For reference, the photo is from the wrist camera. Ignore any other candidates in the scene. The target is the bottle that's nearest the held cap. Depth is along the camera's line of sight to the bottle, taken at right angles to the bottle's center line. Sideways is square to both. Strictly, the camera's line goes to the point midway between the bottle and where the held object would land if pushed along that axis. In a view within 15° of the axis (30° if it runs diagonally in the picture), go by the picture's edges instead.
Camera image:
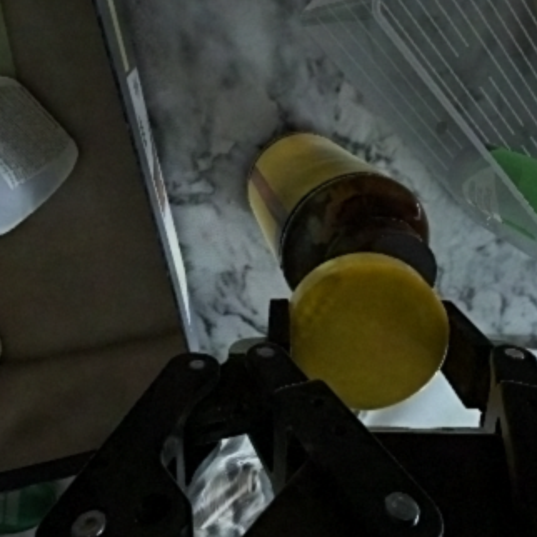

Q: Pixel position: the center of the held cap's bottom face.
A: (359, 323)
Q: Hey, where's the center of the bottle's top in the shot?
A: (387, 284)
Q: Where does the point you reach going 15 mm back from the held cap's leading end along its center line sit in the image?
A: (367, 344)
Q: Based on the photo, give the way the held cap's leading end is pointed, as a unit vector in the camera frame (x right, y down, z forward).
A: [0.03, -0.28, 0.96]
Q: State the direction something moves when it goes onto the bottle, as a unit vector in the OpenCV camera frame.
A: [-0.21, -0.41, 0.89]
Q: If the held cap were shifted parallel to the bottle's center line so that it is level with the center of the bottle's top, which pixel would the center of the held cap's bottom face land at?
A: (333, 282)
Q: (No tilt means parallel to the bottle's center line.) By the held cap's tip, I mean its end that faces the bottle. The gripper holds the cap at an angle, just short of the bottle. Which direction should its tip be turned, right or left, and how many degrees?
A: Left, 6 degrees
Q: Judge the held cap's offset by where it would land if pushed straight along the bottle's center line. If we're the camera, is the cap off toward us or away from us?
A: toward us
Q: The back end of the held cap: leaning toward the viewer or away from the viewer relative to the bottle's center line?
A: toward
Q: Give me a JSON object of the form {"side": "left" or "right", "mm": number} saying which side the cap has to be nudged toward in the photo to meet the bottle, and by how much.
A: {"side": "right", "mm": 18.5}
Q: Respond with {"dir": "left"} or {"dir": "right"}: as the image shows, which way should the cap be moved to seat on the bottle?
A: {"dir": "right"}
